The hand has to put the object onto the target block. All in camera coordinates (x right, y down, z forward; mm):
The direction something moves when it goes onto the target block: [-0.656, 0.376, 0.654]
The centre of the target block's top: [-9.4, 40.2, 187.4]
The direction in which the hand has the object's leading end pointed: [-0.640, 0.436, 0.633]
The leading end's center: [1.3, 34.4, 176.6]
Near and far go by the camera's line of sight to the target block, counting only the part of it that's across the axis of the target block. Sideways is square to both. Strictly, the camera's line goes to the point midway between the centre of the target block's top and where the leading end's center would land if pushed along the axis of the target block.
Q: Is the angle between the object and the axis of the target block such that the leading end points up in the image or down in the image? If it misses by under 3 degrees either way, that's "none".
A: Down
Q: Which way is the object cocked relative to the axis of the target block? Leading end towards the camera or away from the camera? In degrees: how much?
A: Towards, 1 degree
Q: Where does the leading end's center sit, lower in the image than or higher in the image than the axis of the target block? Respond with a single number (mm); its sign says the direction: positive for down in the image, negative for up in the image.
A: +0.4
